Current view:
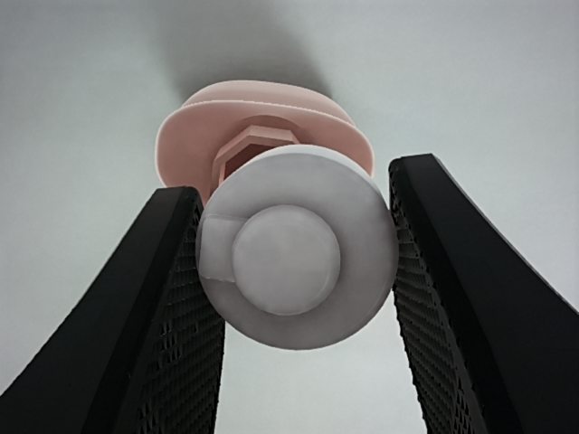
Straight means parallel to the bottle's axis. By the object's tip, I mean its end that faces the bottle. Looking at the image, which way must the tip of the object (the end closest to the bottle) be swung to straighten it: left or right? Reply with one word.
left
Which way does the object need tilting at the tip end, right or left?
Left
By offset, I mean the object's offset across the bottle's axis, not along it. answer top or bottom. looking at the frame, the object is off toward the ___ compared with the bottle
bottom
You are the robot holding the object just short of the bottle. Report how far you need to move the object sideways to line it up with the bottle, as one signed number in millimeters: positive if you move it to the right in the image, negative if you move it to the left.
-6 mm
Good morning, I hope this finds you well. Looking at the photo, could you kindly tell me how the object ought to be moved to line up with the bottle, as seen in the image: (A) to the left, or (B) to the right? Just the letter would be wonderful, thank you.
A
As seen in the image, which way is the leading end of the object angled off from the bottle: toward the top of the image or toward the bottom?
bottom
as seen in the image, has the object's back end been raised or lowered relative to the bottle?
it's been raised.
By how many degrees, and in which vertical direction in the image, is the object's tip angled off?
4.5° down
